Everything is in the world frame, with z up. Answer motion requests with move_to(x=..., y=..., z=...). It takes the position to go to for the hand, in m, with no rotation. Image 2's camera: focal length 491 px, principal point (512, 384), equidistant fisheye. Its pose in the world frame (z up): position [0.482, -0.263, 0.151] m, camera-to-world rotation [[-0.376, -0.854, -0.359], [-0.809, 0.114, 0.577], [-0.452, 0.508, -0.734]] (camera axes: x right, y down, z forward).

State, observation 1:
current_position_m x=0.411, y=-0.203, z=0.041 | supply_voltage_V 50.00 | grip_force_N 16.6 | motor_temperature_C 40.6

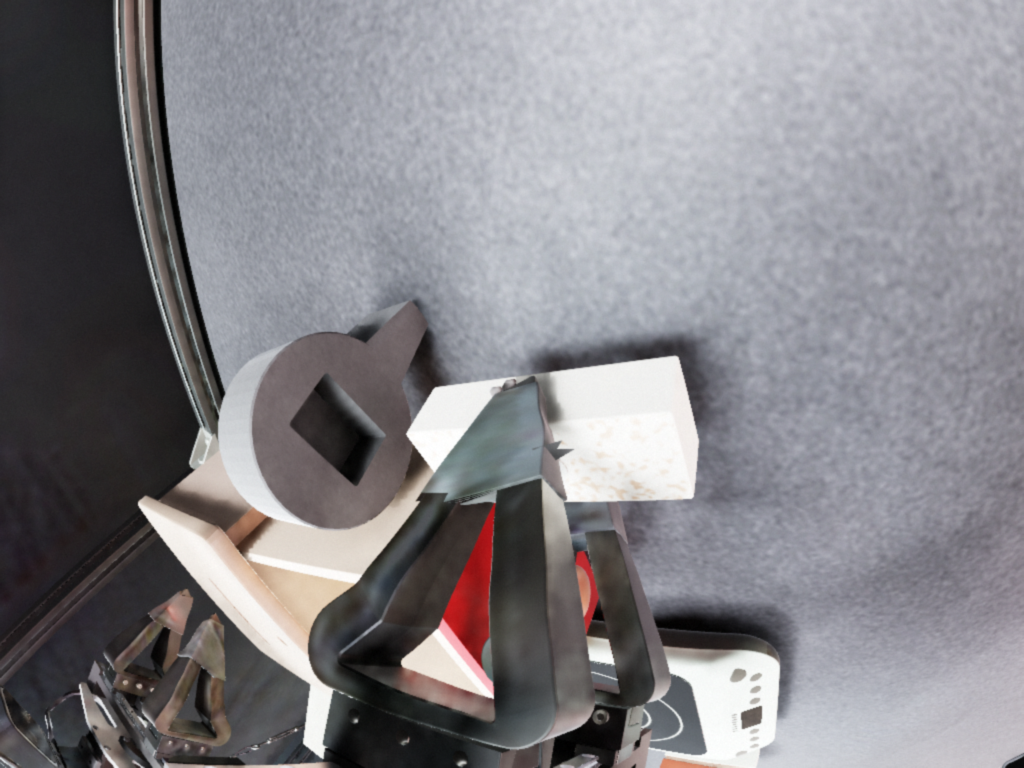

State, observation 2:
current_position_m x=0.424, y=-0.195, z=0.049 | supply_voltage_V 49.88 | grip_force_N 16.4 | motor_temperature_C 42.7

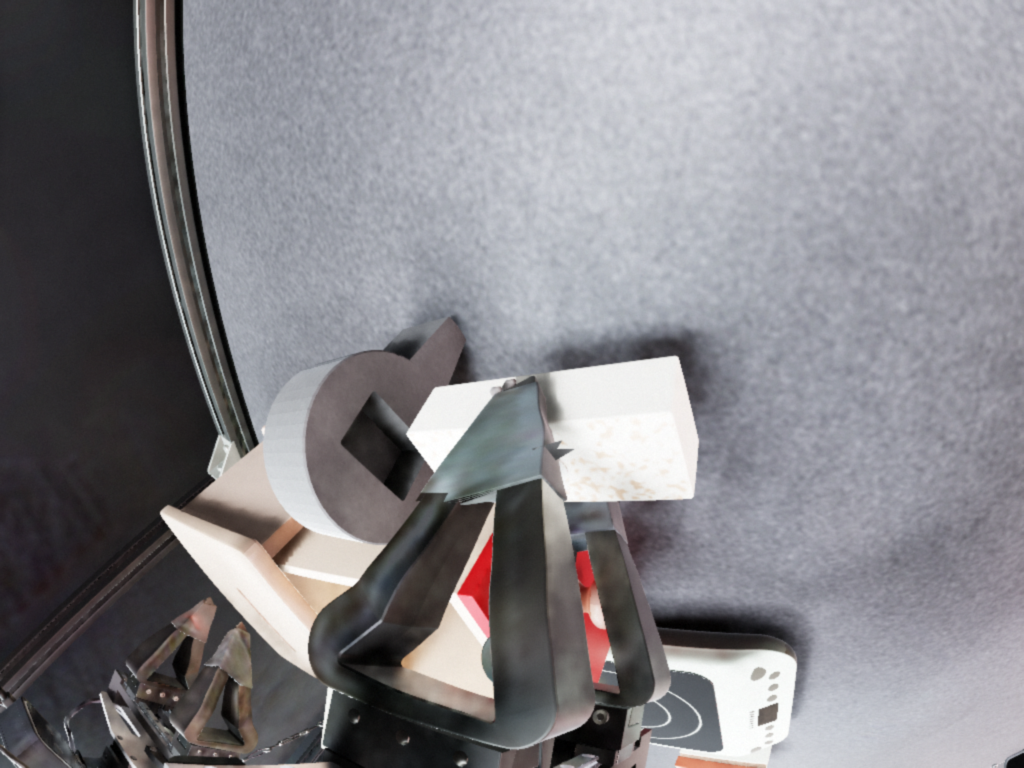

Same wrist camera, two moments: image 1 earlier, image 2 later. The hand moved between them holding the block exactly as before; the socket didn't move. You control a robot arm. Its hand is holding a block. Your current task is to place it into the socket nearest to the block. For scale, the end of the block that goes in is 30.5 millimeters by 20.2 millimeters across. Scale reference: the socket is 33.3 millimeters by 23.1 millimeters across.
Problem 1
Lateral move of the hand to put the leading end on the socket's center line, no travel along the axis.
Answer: move_to(x=0.424, y=-0.195, z=0.049)

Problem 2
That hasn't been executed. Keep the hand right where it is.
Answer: move_to(x=0.424, y=-0.195, z=0.049)
